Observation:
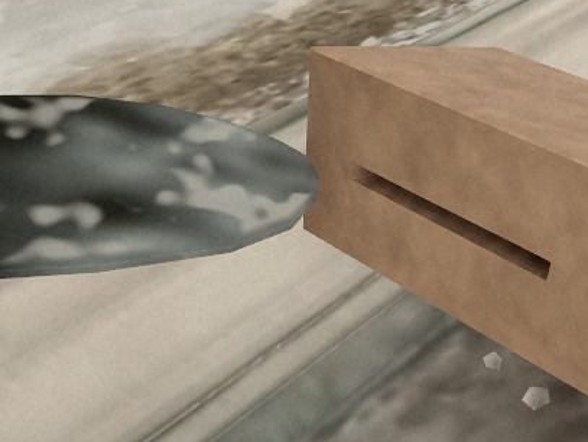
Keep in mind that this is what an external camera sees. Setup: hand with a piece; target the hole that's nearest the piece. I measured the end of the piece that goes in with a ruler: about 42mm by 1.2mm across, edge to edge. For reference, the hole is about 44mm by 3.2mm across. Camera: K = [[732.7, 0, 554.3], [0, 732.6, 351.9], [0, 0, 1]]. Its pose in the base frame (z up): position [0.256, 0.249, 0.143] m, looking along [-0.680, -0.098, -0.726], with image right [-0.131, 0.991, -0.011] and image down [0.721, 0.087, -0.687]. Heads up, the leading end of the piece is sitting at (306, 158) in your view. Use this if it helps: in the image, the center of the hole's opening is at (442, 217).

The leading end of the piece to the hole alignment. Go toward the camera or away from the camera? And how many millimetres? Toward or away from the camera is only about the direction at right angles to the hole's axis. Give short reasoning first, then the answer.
Leading end at (306, 158), hole at (442, 217)
Gap along the axis ≈ 3.4 mm
Pushed straight in, it lands at (322, 156)
Its miss has a component of 102.5 px away from the camera
Scale that way ≈ 3.89 px/mm
Offset = 102.5 / 3.89 = 26.3 mm
Final answer: toward, 26.3 mm

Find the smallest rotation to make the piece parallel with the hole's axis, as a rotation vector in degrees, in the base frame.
[2, 3, 0]

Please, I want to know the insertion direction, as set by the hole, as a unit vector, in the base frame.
[-0.81, 0.47, -0.34]

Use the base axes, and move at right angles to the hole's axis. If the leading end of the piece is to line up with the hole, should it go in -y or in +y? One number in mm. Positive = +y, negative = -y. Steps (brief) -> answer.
Move down in the image ≈ 13.4 mm, along [0.49, 0.23, -0.84]
Move away from the camera ≈ -26.3 mm, along [-0.32, -0.85, -0.42]
y: 13.4 × 0.23 + -26.3 × -0.85 = 25.4 mm
Final answer: +25.4

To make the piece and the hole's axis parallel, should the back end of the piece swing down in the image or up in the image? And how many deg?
down, 3°

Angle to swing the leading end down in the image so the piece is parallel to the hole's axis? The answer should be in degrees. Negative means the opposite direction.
-3

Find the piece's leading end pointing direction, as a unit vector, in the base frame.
[-0.79, 0.46, -0.40]

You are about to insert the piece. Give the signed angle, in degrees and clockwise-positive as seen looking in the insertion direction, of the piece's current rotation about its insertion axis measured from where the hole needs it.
+11°

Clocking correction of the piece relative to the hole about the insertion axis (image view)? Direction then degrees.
CCW 11 deg

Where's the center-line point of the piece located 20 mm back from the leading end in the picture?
(199, 165)

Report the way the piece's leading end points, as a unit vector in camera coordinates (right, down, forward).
[0.57, -0.26, 0.78]

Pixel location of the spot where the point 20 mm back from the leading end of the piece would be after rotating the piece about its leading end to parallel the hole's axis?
(199, 173)
